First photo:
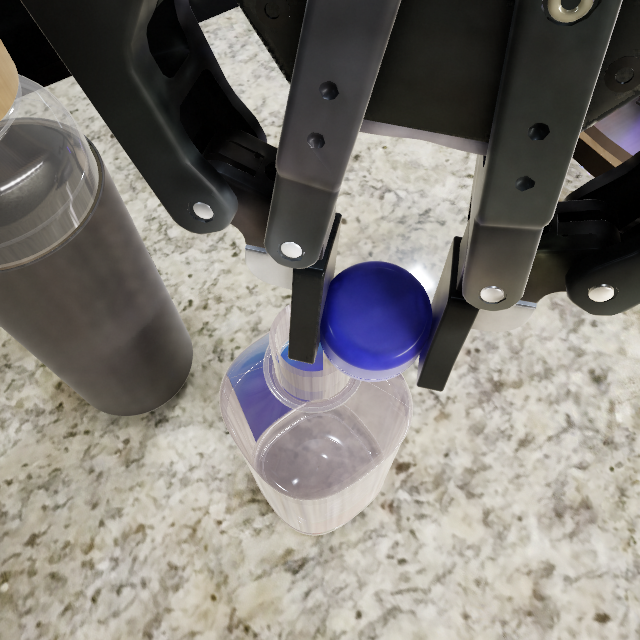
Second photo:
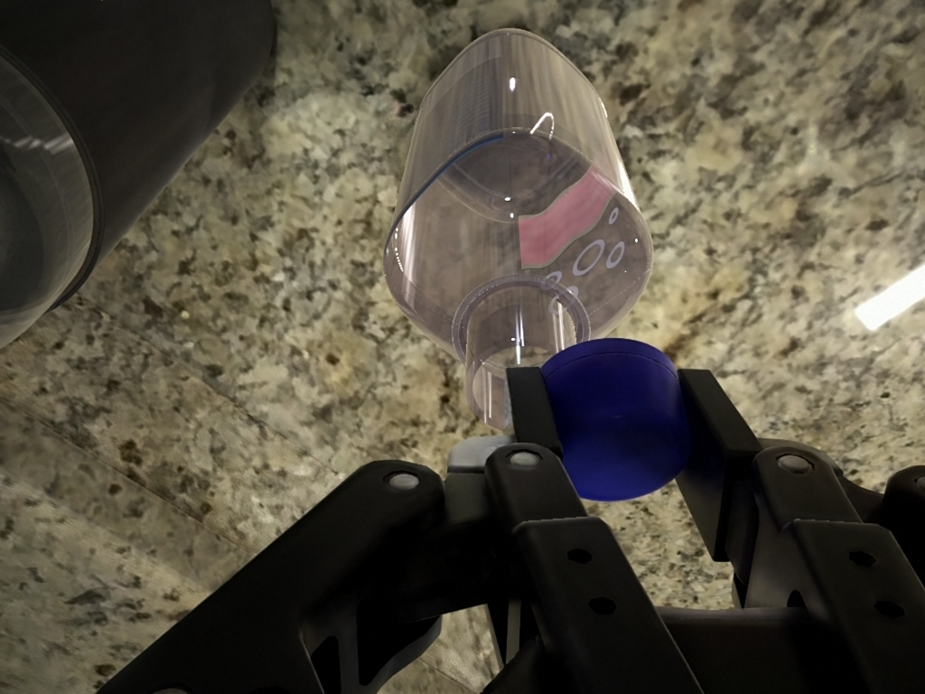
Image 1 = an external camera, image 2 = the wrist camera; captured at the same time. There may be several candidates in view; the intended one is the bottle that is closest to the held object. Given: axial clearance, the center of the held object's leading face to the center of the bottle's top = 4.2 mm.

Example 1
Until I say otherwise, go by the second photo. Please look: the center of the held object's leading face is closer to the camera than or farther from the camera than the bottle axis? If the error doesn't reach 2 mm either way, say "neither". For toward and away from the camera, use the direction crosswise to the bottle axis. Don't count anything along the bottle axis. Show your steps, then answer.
The second photo: leading end at (603, 387), bottle at (523, 388)
The first photo: leading end at (371, 329), bottle at (312, 336)
Let g be the gap along the axis, d the offset away from the second photo's camera, and s the offset to the right in the second photo
s ≈ 16.7 mm
In the second photo it looks 0.6 mm out along the axis: 0.6 g + 0.8 d - 0.06 s = 0.6
In the first photo it looks 1.3 mm out along the axis: 0.42 g - 0.9 d - 0.08 s = 1.3
Solving: g = 4.1 mm, d = -1.0 mm
Answer: neither
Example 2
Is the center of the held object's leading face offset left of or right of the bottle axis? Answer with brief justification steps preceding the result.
Leading end at (603, 387), bottle at (523, 388)
Gap along the axis ≈ 4.2 mm
Pushed straight on, it lands at (601, 375)
Its miss has a component of 79.2 px right
Scale that way ≈ 4.74 px/mm
Offset = 79.2 / 4.74 = 16.7 mm
Answer: Right
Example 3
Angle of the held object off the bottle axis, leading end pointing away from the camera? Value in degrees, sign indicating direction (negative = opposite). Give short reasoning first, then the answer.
Leading end at (603, 387)
10 mm back along its center line: (609, 425)
If it were straight, that would be at (609, 417)
The difference has a component of 8.6 px farther from the camera
At about 3.94 px/mm, that's 8.6 / 3.94 = 2.2 mm
Its back end leans asin(2.2 / 10) = 13° that way, so its leading end points closer to the camera
Answer: -13
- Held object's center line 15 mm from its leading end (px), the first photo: (375, 316)
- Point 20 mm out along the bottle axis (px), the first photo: (311, 303)
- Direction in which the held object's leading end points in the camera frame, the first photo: [0.03, 0.24, 0.97]
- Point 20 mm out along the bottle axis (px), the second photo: (526, 449)
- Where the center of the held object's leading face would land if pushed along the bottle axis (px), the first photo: (370, 335)
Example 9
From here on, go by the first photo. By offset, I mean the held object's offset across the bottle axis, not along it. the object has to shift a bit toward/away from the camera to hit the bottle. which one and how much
toward, 1.4 mm
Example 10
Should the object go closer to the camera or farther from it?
Closer
